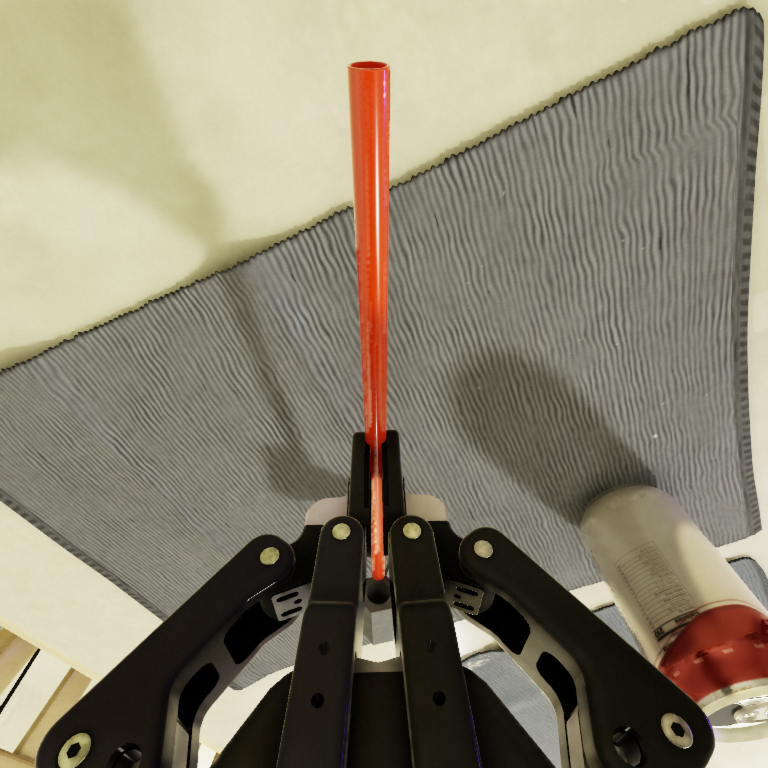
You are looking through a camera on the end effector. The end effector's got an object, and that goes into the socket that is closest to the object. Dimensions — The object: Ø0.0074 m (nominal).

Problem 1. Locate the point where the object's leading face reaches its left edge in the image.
x=371, y=573
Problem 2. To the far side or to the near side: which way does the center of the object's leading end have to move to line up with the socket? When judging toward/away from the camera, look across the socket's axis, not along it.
near side
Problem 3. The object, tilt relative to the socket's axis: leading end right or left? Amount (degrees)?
0°
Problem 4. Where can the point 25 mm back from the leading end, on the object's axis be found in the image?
x=377, y=555
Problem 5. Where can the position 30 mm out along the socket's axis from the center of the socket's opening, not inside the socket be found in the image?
x=377, y=557
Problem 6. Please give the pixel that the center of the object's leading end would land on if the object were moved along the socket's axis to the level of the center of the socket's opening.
x=378, y=577
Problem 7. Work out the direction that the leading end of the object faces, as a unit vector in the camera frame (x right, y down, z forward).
[0.00, 0.70, 0.72]
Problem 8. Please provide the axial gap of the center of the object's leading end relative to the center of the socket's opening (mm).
3 mm
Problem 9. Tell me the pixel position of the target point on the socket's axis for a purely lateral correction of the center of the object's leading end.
x=378, y=589
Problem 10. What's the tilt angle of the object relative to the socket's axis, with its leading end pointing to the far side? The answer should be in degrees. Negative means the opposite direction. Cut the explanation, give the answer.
15
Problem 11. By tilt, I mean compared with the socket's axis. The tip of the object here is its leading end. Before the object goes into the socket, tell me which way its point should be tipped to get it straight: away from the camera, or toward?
Toward
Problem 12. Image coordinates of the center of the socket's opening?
x=378, y=592
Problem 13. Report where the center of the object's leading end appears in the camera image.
x=378, y=573
